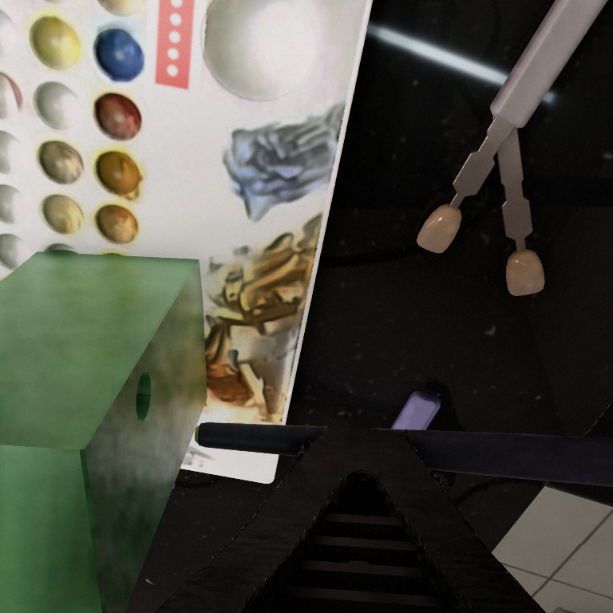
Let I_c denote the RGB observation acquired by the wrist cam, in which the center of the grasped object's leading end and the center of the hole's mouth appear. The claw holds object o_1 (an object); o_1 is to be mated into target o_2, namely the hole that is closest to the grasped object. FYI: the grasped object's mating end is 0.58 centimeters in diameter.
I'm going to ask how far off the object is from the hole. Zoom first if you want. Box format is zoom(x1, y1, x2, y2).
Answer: zoom(110, 280, 370, 540)
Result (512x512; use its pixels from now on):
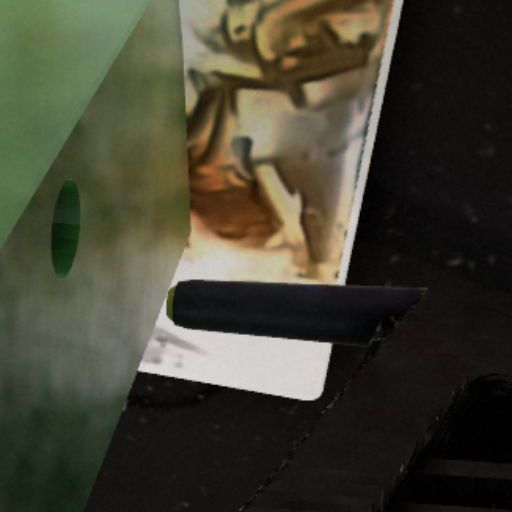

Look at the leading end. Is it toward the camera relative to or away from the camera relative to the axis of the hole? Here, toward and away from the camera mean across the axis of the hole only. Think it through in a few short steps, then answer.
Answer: Leading end at (169, 302), hole at (66, 228)
Gap along the axis ≈ 9.1 mm
Pushed straight in, it lands at (80, 297)
Its miss has a component of 20.8 px away from the camera
Scale that way ≈ 2.79 px/mm
Offset = 20.8 / 2.79 = 7.5 mm
Final answer: away
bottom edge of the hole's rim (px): (61, 279)
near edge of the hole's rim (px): (51, 226)
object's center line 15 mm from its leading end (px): (317, 312)
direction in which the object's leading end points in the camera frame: [-1.00, -0.05, 0.07]
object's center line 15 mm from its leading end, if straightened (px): (317, 312)
